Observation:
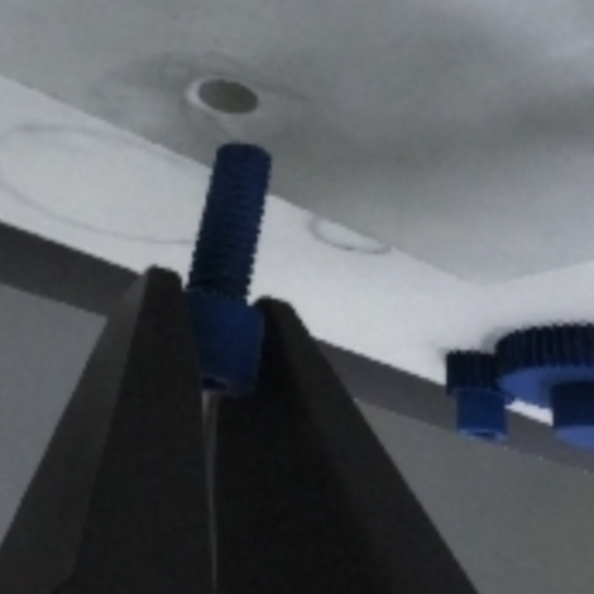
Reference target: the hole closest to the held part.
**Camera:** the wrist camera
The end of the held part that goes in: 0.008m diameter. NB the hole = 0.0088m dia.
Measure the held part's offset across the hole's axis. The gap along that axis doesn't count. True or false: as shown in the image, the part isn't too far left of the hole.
True
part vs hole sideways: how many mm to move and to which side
4.3 mm, left
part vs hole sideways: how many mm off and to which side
4.3 mm, right
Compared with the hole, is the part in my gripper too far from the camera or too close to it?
It's too far from the camera.
